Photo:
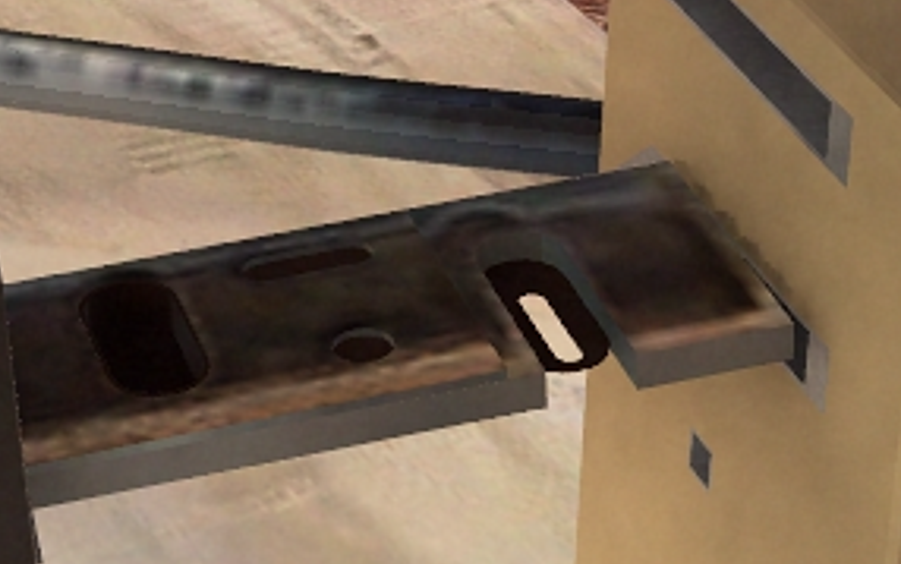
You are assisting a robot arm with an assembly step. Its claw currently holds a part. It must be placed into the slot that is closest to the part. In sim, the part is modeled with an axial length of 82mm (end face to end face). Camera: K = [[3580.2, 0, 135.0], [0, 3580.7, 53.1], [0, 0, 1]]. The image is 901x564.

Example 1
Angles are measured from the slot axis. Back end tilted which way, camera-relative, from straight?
Away from the camera.
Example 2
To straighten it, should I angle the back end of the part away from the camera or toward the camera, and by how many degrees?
Toward the camera, 5 degrees
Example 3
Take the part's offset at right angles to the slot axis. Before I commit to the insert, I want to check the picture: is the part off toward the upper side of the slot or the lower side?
It's off toward the upper side in the picture.
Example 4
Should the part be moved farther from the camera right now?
Yes
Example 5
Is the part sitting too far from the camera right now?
No
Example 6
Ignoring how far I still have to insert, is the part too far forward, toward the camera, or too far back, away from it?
It's too far forward.
